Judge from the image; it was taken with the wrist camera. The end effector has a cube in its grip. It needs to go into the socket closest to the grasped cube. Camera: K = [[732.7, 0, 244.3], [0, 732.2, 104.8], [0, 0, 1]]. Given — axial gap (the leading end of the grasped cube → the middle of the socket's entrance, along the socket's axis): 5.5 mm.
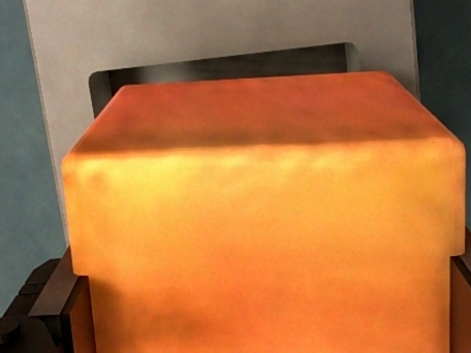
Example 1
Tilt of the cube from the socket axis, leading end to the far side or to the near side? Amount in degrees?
near side, 1°

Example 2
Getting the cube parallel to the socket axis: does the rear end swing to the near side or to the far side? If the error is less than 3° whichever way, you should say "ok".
ok

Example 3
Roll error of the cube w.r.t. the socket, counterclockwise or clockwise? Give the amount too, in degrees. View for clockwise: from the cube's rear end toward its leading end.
clockwise, 3°

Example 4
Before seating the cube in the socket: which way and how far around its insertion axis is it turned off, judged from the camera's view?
clockwise 3°

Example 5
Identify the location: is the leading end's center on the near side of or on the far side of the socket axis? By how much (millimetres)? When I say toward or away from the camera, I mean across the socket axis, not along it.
far side, 3.8 mm

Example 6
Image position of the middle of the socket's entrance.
(238, 183)

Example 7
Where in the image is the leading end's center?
(262, 203)

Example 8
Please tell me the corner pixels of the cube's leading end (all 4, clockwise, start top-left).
(119, 84), (391, 69), (395, 313), (142, 327)

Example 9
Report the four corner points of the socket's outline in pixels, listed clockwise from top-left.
(86, 72), (358, 40), (380, 288), (127, 317)

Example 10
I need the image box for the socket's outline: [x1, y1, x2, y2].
[86, 40, 380, 317]

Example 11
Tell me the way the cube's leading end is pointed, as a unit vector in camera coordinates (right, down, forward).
[0.00, -0.21, 0.98]

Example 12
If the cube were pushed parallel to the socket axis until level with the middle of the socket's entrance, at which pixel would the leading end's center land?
(261, 196)
